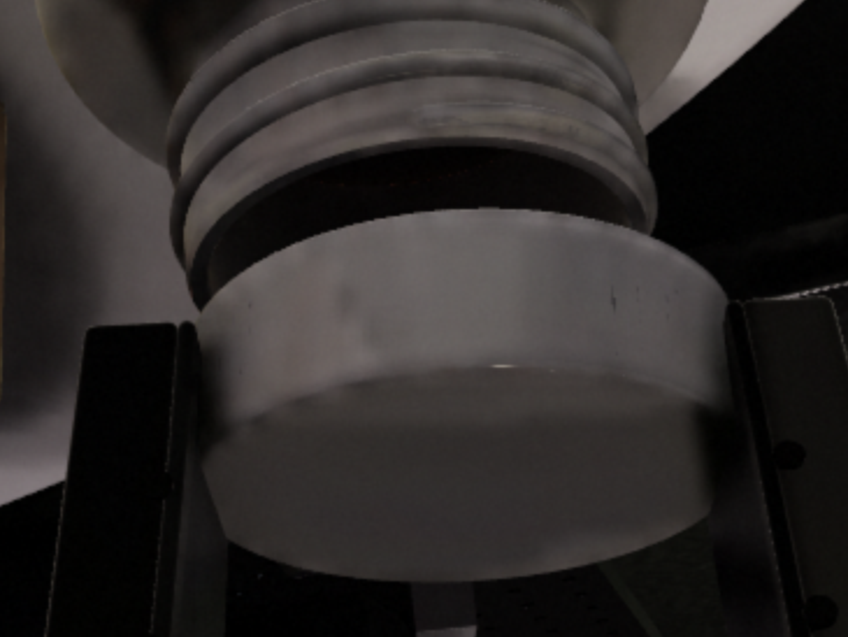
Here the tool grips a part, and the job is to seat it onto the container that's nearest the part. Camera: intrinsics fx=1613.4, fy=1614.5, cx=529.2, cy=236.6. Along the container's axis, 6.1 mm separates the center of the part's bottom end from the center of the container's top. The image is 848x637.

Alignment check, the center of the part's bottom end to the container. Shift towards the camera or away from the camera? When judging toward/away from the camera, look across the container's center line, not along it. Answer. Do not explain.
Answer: towards

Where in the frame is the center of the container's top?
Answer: (423, 266)

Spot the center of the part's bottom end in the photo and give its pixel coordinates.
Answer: (464, 349)

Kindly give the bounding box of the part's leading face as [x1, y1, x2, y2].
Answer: [190, 206, 732, 457]

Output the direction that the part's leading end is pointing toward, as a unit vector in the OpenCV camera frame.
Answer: [-0.07, -0.86, 0.51]

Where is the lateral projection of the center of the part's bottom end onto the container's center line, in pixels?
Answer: (433, 338)

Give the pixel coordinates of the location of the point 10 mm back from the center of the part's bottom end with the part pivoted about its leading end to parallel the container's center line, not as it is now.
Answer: (482, 473)

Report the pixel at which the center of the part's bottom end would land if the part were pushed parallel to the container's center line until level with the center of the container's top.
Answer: (453, 278)
